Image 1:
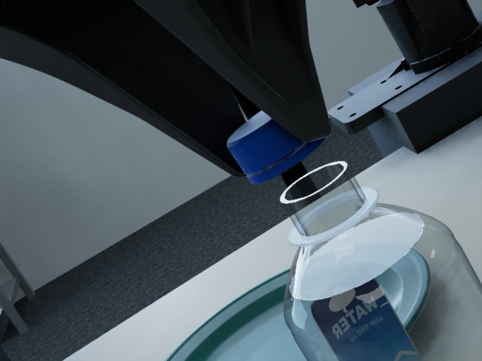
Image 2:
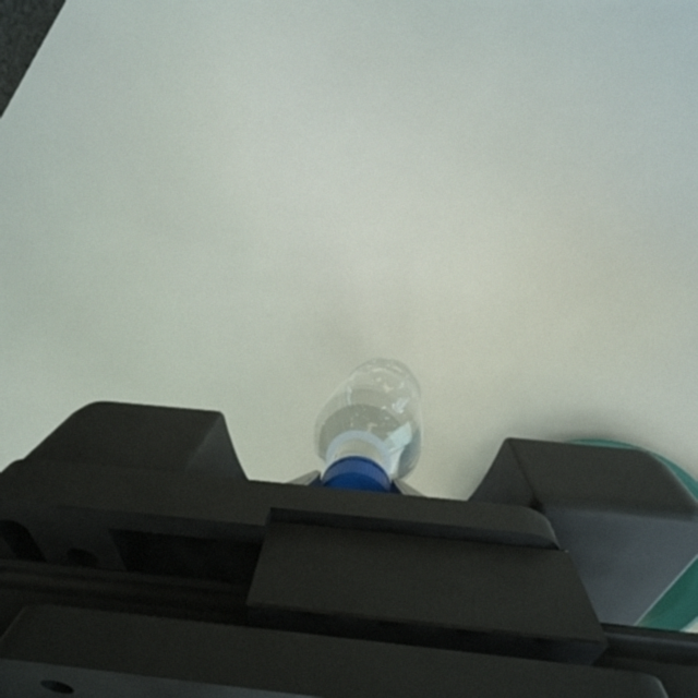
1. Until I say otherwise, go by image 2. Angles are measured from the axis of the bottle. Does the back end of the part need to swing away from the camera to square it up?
Yes

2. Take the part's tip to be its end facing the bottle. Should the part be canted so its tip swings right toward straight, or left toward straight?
Right

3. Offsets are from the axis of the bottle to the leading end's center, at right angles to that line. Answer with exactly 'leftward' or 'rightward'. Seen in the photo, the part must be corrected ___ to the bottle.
leftward
